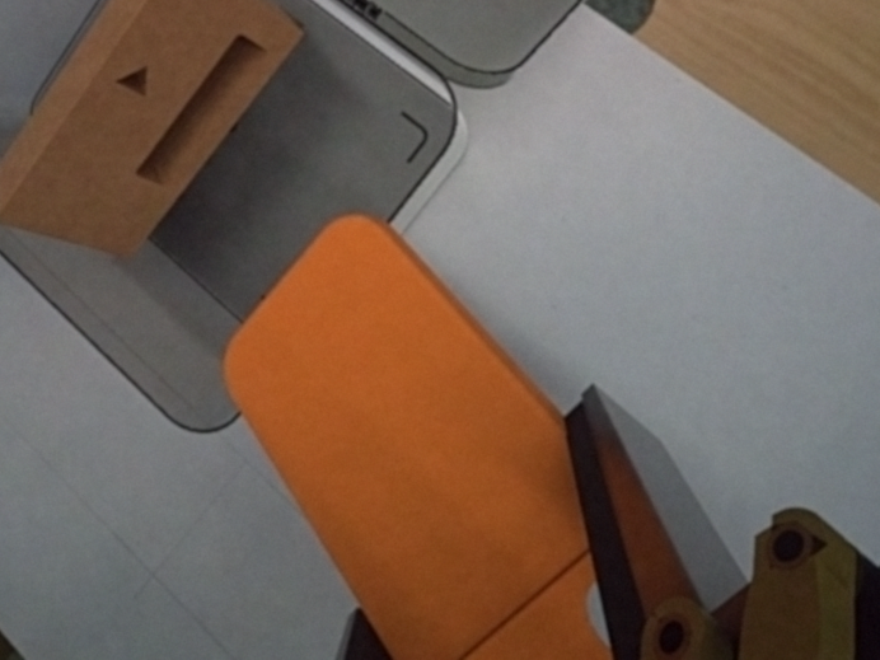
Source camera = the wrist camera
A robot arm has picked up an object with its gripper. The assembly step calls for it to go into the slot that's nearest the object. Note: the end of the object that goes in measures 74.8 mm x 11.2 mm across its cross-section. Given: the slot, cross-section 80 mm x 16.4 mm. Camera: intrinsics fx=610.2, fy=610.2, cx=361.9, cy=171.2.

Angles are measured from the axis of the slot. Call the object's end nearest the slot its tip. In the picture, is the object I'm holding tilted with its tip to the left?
Yes
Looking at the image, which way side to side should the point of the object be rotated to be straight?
Right
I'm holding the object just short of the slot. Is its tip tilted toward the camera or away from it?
Toward the camera.
